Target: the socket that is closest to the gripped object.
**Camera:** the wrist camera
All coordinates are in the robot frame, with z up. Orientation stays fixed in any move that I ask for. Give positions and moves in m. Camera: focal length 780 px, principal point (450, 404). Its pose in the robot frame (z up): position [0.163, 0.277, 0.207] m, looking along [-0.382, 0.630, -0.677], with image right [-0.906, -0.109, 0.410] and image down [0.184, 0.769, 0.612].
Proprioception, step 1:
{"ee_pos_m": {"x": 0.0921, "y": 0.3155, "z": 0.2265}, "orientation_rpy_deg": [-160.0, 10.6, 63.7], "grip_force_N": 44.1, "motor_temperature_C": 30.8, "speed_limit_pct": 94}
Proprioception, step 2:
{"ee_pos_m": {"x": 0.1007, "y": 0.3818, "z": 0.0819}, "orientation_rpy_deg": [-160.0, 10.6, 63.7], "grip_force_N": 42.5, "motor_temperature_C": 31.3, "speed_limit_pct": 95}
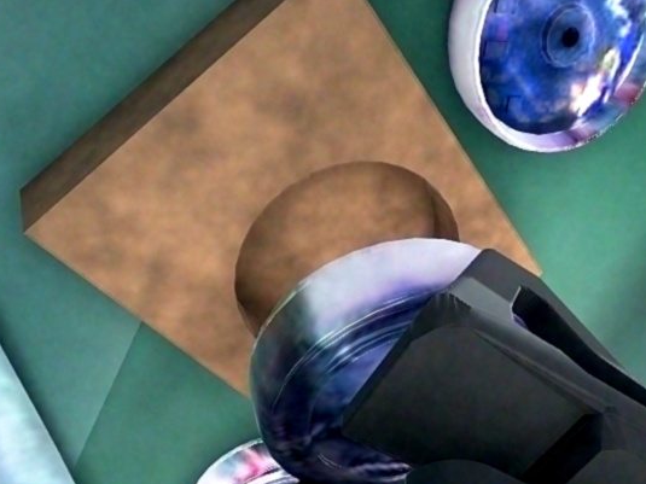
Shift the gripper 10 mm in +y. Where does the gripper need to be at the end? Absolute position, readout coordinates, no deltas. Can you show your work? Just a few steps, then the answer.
Now at {"x": 0.1007, "y": 0.3818, "z": 0.0819}
Move by {"x": 0.0000, "y": 0.0100, "z": 0.0000}
x: 0.1007 + 0.0000 = 0.1007
y: 0.3818 + 0.0100 = 0.3918
z: 0.0819 + 0.0000 = 0.0819
So: {"x": 0.1007, "y": 0.3918, "z": 0.0819}
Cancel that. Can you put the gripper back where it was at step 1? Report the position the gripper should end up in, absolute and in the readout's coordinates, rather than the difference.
{"x": 0.0921, "y": 0.3155, "z": 0.2265}
